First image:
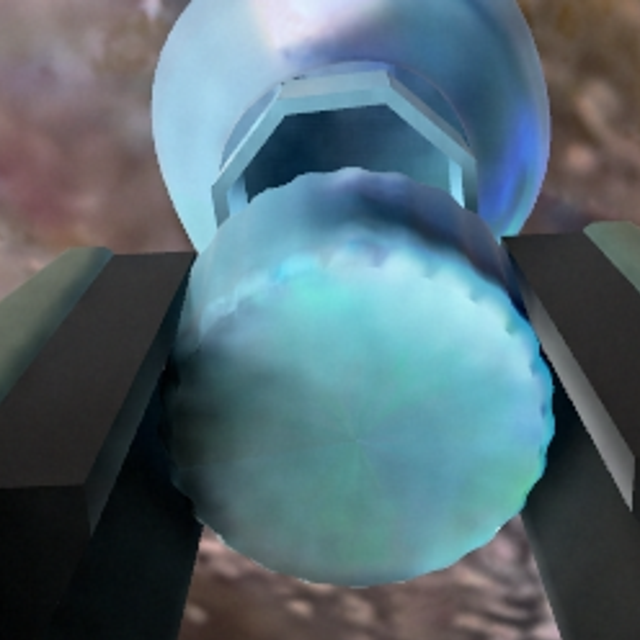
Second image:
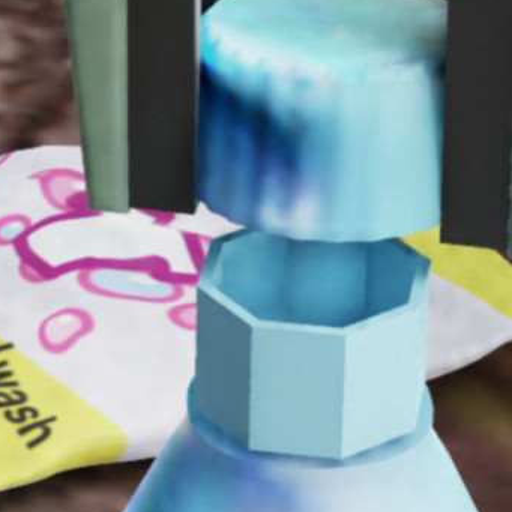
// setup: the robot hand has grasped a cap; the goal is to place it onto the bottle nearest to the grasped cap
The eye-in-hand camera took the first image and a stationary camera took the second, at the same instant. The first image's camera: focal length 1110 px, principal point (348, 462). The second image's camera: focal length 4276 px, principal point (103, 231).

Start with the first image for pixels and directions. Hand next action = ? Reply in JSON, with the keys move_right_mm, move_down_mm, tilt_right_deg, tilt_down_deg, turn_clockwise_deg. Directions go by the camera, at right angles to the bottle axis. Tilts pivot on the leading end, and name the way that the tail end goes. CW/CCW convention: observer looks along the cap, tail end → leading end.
{"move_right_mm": -0.4, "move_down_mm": -8.3, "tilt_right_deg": -1, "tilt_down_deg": -7, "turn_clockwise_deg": 0}
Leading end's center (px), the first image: (353, 333)
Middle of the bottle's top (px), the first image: (348, 228)
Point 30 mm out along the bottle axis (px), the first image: (348, 325)
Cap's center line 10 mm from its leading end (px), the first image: (355, 383)
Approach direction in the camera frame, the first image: [0.00, -0.42, 0.91]
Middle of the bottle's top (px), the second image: (314, 272)
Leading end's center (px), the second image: (329, 186)
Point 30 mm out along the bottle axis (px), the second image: (321, 32)
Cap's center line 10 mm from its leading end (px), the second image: (333, 103)
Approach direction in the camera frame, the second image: [0.00, 0.86, 0.51]
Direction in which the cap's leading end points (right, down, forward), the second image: [-0.02, 0.92, 0.40]
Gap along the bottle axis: 6.4 mm
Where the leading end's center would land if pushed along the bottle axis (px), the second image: (328, 235)
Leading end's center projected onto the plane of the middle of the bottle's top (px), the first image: (353, 312)
